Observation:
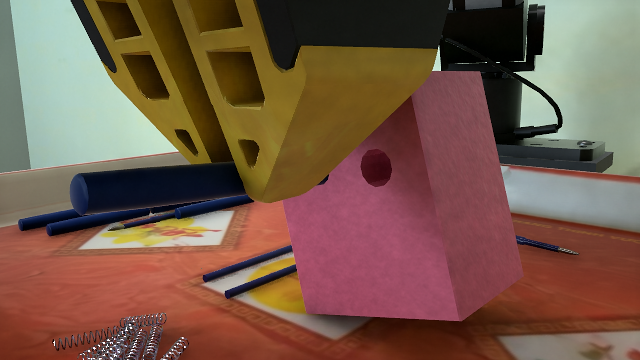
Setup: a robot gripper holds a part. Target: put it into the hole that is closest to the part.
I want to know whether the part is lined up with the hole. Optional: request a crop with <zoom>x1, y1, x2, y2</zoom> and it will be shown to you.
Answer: <zoom>270, 100, 430, 260</zoom>
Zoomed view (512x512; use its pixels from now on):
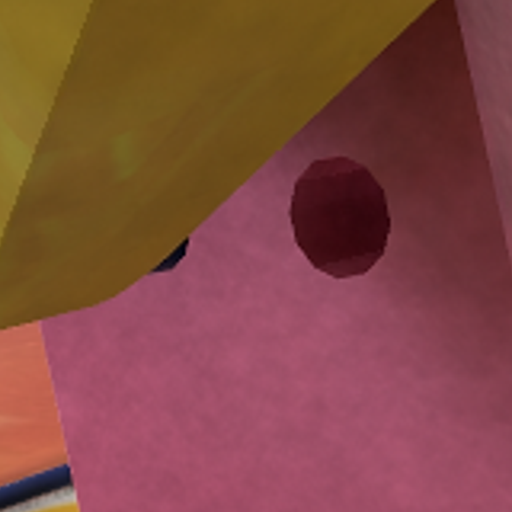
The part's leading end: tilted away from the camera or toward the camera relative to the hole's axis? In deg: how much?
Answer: Away, 1°
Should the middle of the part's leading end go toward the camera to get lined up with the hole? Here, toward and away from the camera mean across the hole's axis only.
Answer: No
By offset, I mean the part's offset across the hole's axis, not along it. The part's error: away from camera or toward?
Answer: Toward the camera.
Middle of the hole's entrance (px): (338, 217)
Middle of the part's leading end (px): (160, 225)
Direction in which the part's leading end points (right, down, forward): [0.68, -0.08, 0.73]
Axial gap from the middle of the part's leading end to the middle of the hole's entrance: 24.2 mm
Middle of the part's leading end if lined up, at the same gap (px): (141, 260)
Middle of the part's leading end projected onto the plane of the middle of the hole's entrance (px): (357, 186)
